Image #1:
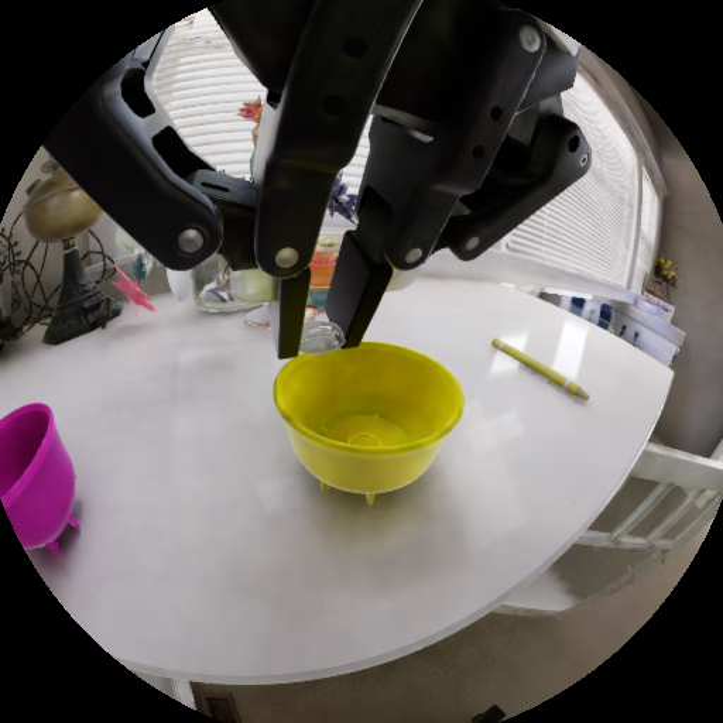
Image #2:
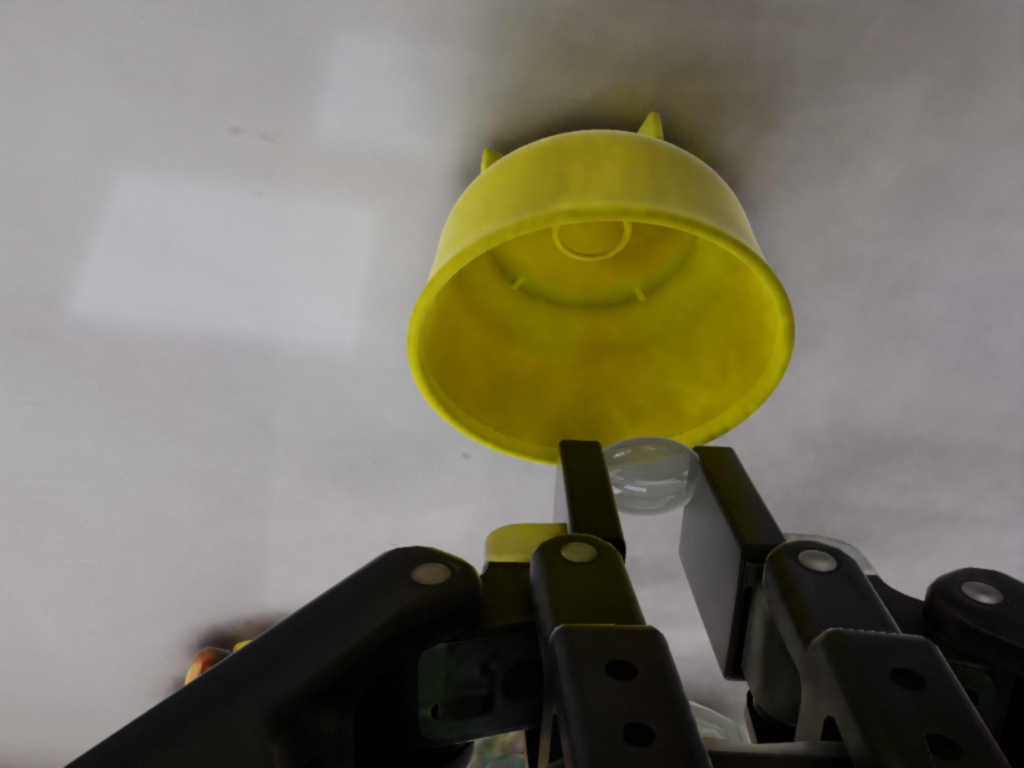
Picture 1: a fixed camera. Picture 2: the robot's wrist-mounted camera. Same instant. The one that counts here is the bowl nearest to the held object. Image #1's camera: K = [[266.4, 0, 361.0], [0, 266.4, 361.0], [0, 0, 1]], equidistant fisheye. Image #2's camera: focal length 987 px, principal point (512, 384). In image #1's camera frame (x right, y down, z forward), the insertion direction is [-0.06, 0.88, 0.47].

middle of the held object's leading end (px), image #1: (318, 345)
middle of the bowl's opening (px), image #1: (370, 379)
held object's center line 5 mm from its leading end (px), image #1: (317, 332)
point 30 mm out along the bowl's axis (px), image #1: (378, 282)
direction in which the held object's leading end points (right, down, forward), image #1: [-0.03, 0.90, 0.43]
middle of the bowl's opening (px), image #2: (598, 360)
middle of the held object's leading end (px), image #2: (644, 460)
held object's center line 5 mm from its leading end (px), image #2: (646, 486)
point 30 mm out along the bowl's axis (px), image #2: (607, 527)
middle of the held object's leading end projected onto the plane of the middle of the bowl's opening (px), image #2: (642, 441)
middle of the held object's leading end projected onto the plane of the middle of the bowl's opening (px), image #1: (318, 356)
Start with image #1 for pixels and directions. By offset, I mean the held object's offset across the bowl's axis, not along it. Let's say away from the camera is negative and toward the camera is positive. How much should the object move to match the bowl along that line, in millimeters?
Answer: +15 mm
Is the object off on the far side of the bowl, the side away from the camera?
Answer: Yes
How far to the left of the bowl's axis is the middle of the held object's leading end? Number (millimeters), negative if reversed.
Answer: 17
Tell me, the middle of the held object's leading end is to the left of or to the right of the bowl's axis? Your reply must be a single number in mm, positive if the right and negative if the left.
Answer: -17
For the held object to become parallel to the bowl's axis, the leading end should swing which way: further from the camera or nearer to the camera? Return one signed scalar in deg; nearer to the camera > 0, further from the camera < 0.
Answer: -3
